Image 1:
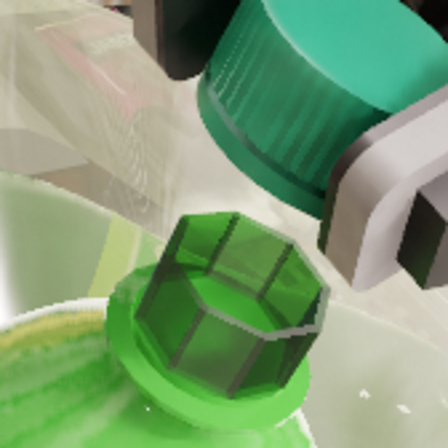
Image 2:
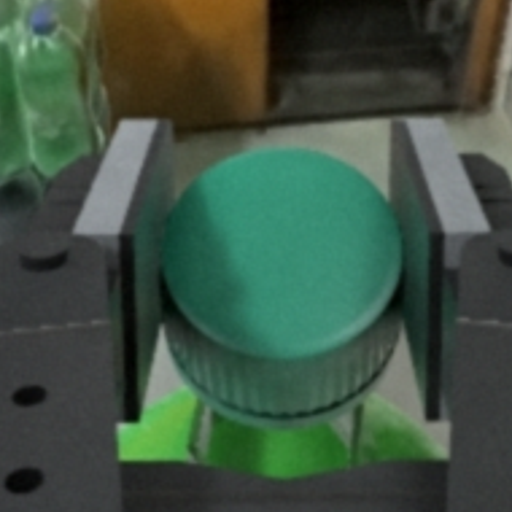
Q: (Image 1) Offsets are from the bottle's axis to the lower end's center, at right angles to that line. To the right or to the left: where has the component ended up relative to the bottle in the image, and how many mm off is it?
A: To the left, 1.8 mm
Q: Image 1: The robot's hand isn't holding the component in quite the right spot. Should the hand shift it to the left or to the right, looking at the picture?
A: It should shift it to the right.
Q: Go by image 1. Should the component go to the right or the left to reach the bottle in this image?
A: The right
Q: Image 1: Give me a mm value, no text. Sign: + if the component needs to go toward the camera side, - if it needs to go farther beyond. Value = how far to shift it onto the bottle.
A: -2.4
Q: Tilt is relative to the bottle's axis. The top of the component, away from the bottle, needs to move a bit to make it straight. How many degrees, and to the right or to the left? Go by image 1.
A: 2° to the left
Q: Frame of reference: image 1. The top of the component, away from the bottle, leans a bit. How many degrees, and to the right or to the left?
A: 2° to the right
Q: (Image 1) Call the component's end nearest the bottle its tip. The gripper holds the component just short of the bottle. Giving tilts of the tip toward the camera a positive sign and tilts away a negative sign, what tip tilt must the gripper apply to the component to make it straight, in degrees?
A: -2°
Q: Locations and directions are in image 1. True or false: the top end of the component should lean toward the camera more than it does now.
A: True
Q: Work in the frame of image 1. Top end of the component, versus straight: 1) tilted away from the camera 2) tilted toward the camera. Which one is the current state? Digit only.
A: 1
